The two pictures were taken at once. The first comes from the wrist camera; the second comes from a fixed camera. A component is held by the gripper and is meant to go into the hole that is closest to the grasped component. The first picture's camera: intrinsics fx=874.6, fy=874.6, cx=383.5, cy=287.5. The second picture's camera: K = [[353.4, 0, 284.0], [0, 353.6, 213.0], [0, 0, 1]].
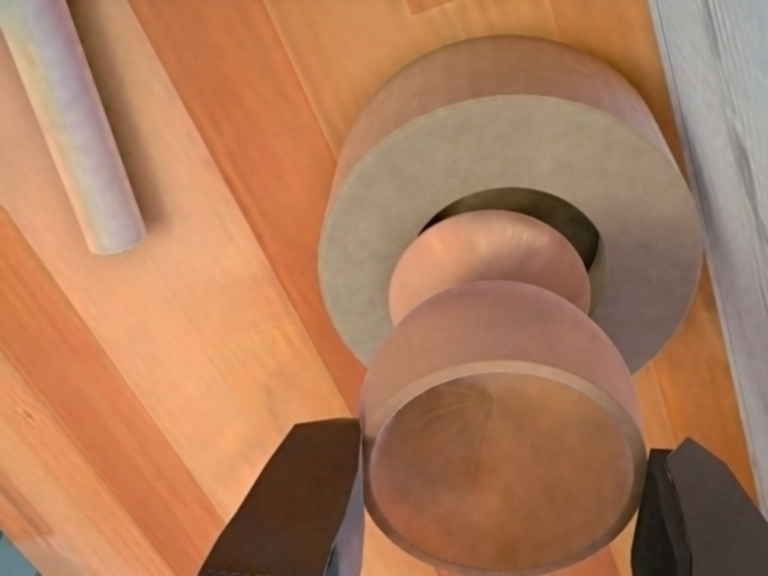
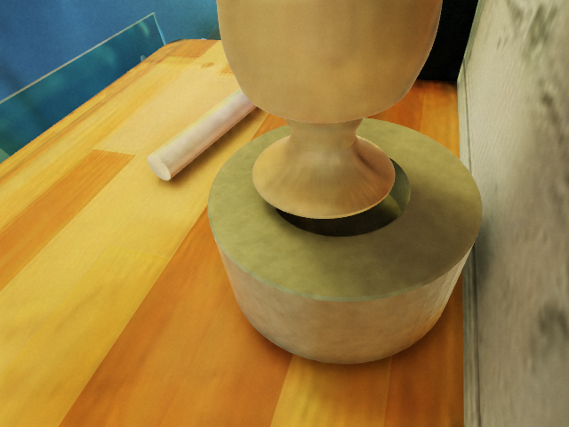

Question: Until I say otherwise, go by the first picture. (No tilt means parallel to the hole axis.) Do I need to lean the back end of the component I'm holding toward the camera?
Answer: No.
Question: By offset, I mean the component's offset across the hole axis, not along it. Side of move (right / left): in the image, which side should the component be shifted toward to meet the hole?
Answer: Right
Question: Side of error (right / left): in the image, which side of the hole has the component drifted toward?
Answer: Left
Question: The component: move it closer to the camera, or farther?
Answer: Closer
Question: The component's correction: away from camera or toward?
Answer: Toward the camera.
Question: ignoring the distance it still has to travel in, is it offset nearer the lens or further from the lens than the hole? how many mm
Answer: further from the lens, 2.2 mm
